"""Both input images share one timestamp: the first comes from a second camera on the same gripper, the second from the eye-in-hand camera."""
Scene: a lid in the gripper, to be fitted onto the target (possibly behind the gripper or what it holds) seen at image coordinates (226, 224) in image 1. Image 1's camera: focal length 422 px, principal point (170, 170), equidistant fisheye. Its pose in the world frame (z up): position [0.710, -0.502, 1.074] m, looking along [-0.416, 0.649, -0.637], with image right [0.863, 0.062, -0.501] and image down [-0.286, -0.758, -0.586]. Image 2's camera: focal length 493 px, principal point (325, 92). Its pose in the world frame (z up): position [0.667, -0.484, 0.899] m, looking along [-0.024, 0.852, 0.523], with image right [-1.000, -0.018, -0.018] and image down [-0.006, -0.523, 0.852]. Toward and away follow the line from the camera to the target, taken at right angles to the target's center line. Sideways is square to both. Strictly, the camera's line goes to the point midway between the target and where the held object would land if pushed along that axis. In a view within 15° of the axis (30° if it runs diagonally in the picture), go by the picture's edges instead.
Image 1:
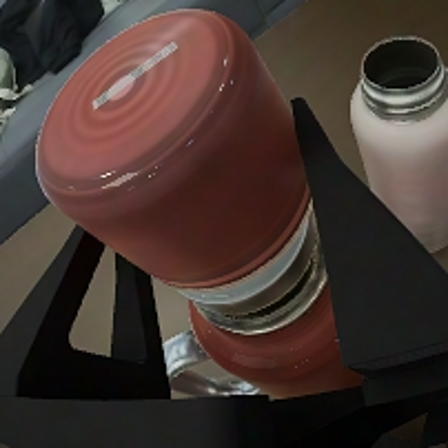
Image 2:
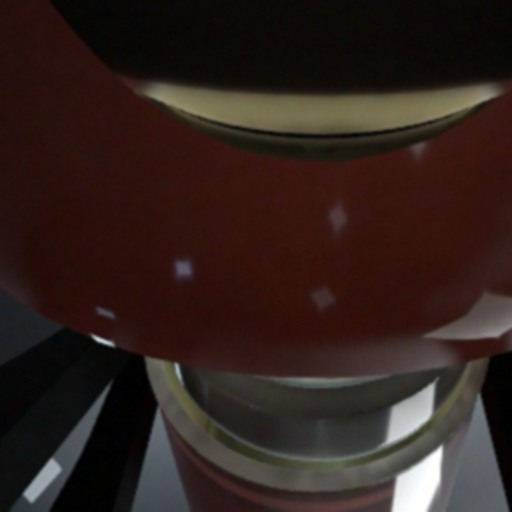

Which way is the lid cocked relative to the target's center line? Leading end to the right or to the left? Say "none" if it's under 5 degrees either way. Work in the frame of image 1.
none

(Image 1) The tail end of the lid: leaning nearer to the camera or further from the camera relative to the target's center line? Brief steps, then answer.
If it were straight, the lid would be seen about 44° from end-on
It's seen about 41° from end-on
Its tail end leans 44 - 41 = 3° nearer to the camera, so its leading end points further from the camera
=> Nearer

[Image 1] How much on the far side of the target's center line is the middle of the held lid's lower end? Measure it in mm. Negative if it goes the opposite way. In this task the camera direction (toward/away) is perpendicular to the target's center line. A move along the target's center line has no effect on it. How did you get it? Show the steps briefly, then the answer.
Image 1: leading end at (215, 193), target at (226, 224)
Image 2: leading end at (318, 294), target at (320, 294)
Let g be the gap along the axis, d the offset away from image 1's camera, and s the offset to the right in image 1
s ≈ 3.4 mm
In image 1 it looks 9.5 mm out along the axis: 0.64 g + 0.77 d - 0.02 s = 9.5
In image 2 it looks 0.0 mm out along the axis: 0.59 g - 0.71 d - 0.38 s = 0.0
Solving: g = 8.6 mm, d = 5.3 mm
=> 5.3

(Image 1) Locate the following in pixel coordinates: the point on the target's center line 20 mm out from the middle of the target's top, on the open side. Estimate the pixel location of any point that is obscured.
(197, 188)

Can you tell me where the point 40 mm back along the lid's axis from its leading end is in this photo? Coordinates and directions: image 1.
(143, 111)

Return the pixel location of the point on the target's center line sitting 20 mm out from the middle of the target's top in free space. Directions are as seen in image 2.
(319, 360)

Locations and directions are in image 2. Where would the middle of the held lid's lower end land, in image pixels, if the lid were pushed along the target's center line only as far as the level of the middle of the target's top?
(318, 264)

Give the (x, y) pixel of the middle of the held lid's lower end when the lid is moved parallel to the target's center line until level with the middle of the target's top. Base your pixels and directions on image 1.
(227, 207)

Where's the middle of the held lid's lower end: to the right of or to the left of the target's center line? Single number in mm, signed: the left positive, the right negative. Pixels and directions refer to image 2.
0.4
